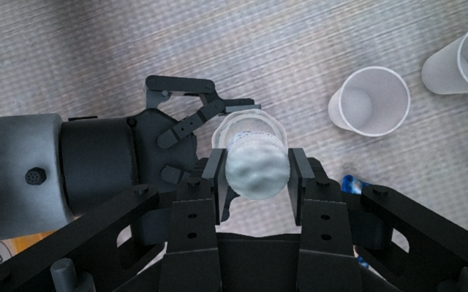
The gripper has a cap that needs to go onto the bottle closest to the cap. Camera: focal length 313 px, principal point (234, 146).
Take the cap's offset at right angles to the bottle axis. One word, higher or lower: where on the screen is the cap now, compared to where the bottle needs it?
lower
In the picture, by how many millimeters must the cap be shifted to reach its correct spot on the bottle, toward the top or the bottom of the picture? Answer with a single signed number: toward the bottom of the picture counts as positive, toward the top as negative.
-2.4 mm
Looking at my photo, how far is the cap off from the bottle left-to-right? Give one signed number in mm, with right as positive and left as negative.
+4.9 mm
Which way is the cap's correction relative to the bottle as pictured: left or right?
Left
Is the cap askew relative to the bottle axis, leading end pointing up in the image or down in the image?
Up
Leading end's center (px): (257, 159)
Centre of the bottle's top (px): (248, 153)
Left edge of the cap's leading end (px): (227, 158)
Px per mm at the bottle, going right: 1.8
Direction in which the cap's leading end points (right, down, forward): [0.07, -0.36, 0.93]
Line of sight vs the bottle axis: 3°
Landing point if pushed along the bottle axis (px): (257, 157)
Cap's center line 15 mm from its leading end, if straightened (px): (257, 161)
